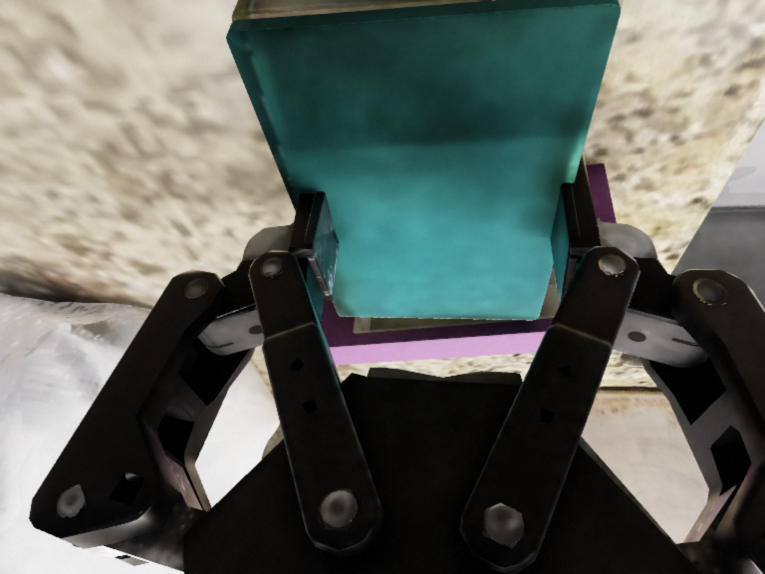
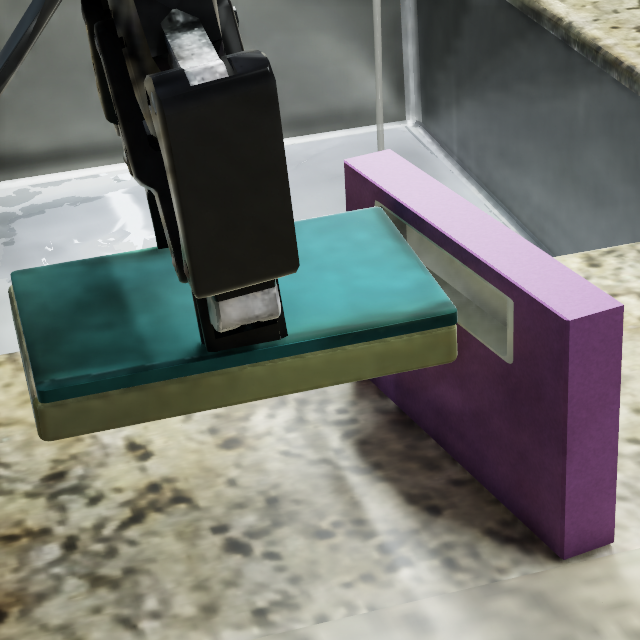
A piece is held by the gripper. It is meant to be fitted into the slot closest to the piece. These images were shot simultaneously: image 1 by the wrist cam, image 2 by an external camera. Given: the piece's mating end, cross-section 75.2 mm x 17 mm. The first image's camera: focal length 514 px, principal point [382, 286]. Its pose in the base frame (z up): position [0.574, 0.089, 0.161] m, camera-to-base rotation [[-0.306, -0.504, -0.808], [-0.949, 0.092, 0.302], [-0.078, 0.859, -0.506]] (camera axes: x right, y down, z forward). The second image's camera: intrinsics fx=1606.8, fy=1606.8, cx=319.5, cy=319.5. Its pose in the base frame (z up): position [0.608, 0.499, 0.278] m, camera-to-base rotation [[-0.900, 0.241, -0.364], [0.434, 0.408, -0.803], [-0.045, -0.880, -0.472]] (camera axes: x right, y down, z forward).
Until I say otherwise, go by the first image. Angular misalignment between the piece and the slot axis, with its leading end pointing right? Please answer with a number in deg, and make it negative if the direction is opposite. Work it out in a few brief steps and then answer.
Leading end at [437, 300]
50 mm back along its center line: [431, 214]
If it were straight, that would be at [401, 219]
The difference has a component of 30.4 px right
At about 3.37 px/mm, that's 30.4 / 3.37 = 9.0 mm
Its tail end leans asin(9.0 / 50) = 10° that way, so its leading end points left
Answer: -10
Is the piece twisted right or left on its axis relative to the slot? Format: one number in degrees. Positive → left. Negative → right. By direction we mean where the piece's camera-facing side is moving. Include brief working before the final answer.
Across its leading end, its midline runs from [341, 299] to [539, 301]
Matched to the slot, that would run from [341, 300] to [538, 299]
So it's rolled about 1° left
Answer: 1
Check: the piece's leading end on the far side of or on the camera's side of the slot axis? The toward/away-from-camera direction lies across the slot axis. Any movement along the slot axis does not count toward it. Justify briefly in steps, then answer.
The first image: leading end at [437, 300], slot at [454, 301]
The second image: leading end at [417, 278], slot at [438, 277]
Let g be the gap along the axis, d the offset away from the first image's camera, and s the offset to the right in the first image
s ≈ -5.9 mm
In the first image it looks 3.0 mm out along the axis: 0.52 g + 0.86 d + 0.02 s = 3.0
In the second image it looks 5.9 mm out along the axis: 0.9 g + 0.07 d + 0.43 s = 5.9
Solving: g = 9.5 mm, d = -2.1 mm
Answer: camera's side
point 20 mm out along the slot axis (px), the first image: [444, 275]
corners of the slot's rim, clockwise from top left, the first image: [364, 290], [555, 269], [561, 315], [360, 331]
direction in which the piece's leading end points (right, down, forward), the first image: [0.12, 0.53, 0.84]
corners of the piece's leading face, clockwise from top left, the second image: [379, 203], [459, 310], [461, 362], [381, 251]
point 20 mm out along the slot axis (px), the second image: [379, 292]
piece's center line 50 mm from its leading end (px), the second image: [252, 309]
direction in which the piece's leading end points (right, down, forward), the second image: [0.96, -0.18, 0.20]
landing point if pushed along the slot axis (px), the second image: [446, 271]
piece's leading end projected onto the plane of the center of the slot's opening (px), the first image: [442, 311]
